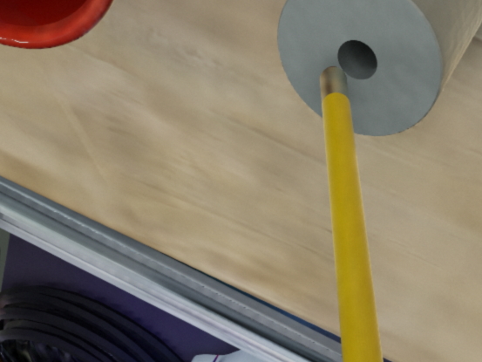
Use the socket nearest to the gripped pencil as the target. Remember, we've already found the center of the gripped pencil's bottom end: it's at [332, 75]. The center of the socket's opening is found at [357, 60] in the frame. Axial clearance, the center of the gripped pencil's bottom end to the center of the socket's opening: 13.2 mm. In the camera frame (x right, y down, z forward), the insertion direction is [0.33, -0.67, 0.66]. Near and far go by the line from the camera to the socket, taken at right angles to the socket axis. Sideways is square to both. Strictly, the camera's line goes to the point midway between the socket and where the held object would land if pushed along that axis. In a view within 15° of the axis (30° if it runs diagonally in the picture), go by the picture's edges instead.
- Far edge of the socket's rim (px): [346, 73]
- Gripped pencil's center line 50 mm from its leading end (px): [344, 188]
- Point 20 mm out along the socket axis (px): [329, 96]
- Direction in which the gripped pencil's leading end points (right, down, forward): [-0.10, -0.70, 0.70]
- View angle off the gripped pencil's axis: 29°
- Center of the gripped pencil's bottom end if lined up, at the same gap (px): [339, 83]
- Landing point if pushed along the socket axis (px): [350, 52]

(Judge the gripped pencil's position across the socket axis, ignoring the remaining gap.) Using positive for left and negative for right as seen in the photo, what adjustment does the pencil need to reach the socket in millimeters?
-3 mm

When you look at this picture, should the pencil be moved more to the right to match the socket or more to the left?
right

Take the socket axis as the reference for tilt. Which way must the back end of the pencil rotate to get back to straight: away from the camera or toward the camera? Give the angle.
Away from the camera, 16°

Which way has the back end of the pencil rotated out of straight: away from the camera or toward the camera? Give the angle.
Toward the camera, 16°

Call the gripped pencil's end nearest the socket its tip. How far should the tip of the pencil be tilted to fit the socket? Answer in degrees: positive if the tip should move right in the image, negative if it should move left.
+20°

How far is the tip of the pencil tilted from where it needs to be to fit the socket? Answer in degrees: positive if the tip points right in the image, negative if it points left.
-20°
